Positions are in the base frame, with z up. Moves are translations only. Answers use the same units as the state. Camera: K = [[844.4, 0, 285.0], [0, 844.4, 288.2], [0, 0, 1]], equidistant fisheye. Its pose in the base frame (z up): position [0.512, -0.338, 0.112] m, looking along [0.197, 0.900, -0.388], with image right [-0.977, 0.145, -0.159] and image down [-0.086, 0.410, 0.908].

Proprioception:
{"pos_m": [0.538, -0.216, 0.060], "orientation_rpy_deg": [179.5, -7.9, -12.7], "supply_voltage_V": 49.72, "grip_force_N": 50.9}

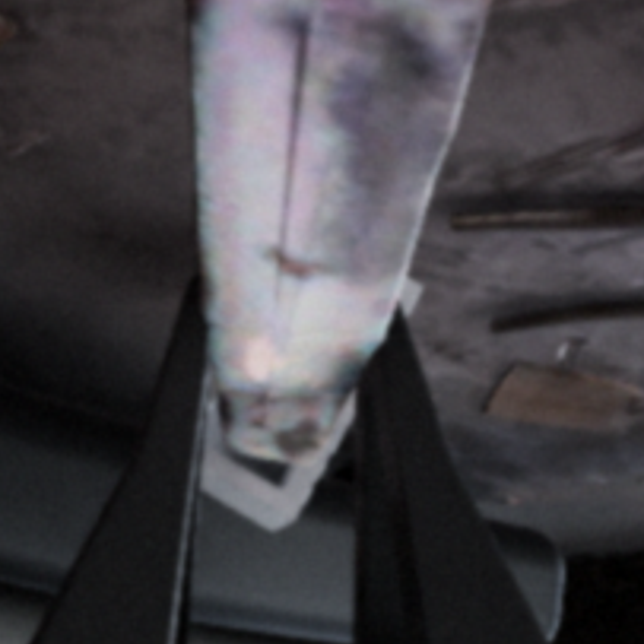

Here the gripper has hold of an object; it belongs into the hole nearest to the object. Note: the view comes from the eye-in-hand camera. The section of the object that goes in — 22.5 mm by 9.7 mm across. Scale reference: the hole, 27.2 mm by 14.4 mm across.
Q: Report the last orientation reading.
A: [179.5, -7.9, -12.7]
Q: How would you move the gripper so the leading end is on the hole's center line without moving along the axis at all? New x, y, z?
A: [0.542, -0.217, 0.058]
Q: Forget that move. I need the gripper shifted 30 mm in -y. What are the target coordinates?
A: [0.538, -0.246, 0.060]
